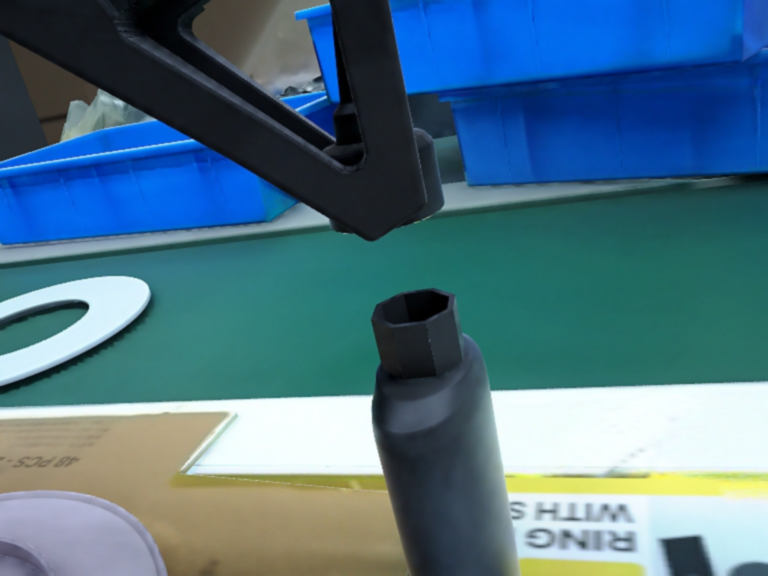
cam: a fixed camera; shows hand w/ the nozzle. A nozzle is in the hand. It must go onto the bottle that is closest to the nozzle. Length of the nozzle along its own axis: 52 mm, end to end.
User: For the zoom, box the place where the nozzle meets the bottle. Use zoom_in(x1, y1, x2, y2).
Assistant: zoom_in(300, 140, 530, 370)
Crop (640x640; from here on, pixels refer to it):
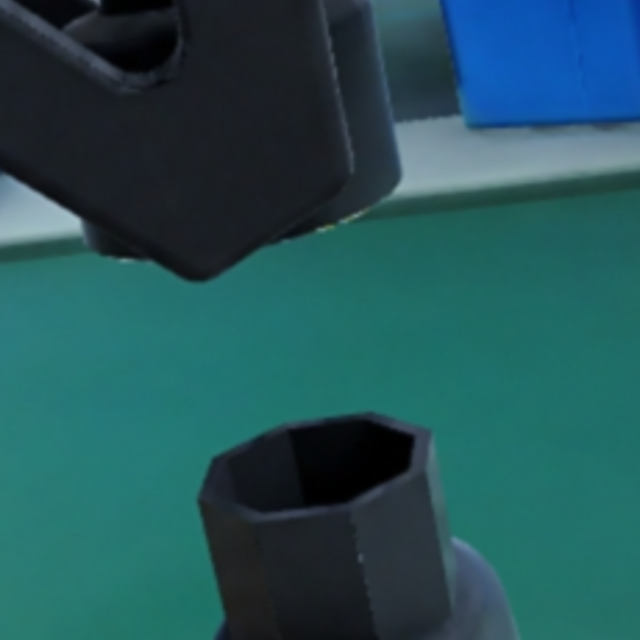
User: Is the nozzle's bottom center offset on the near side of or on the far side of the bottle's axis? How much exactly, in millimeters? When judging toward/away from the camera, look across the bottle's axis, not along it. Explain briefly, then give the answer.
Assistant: Bottom at [243, 208], bottle at [315, 464]
Gap along the axis ≈ 23.5 mm
Pushed straight on, it lands at [299, 470]
Its miss has a component of 2.4 px to the near side
Scale that way ≈ 4.78 px/mm
Offset = 2.4 / 4.78 = 0.5 mm
Answer: Near side, 0.5 mm
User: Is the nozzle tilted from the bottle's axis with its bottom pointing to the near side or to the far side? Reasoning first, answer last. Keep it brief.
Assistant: Bottom at [243, 208]
10 mm back along its center line: [217, 87]
If it were straight, that would be at [217, 88]
The difference has a component of 0.9 px to the far side
At about 2.8 px/mm, that's 0.9 / 2.8 = 0.3 mm
Its top leans asin(0.3 / 10) = 2° that way, so its bottom points to the near side
Answer: Near side
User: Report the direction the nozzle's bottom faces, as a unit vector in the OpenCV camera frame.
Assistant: [0.21, 0.92, 0.34]
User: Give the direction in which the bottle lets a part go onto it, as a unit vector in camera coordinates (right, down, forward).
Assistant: [0.20, 0.91, 0.37]
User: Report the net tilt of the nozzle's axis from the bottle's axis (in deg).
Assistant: 2°
